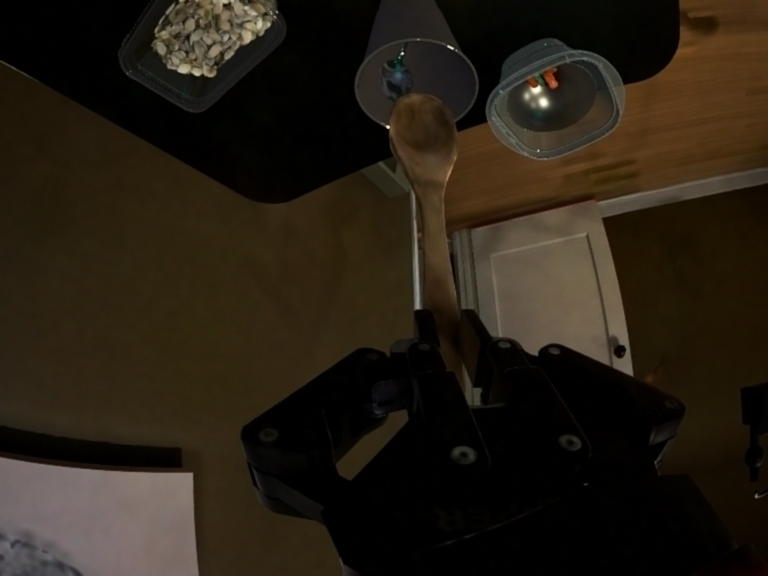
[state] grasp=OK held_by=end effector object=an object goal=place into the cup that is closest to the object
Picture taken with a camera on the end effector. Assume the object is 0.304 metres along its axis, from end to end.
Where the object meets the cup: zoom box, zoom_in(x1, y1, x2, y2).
zoom_in(310, 0, 580, 270)
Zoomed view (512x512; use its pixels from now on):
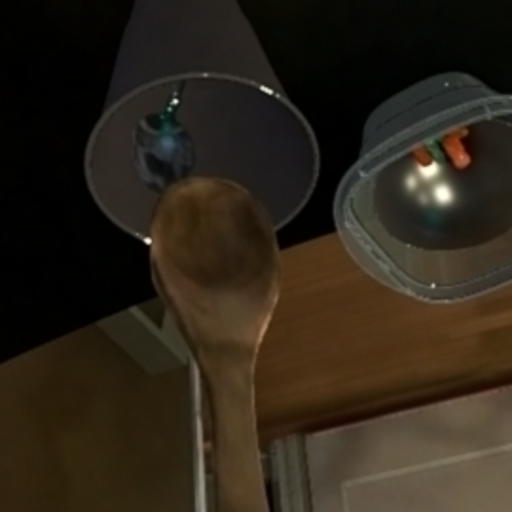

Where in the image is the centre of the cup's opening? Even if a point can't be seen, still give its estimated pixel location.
(203, 172)

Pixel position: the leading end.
(206, 182)

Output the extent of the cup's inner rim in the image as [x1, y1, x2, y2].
[89, 79, 315, 249]

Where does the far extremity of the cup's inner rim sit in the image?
(210, 249)

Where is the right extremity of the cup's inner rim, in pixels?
(316, 167)

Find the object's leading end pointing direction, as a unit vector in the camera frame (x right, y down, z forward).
[-0.01, -0.93, 0.38]

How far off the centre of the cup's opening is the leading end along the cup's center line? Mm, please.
12.3 mm

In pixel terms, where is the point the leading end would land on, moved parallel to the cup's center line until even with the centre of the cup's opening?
(204, 164)

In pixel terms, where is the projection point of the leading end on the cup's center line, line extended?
(204, 190)

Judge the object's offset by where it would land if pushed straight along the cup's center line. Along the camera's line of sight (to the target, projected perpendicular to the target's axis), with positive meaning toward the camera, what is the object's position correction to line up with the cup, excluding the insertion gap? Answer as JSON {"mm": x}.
{"mm": -4.4}

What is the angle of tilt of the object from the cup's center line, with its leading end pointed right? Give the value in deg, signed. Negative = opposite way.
-1

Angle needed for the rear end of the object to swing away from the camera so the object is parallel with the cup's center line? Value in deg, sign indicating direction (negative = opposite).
+2
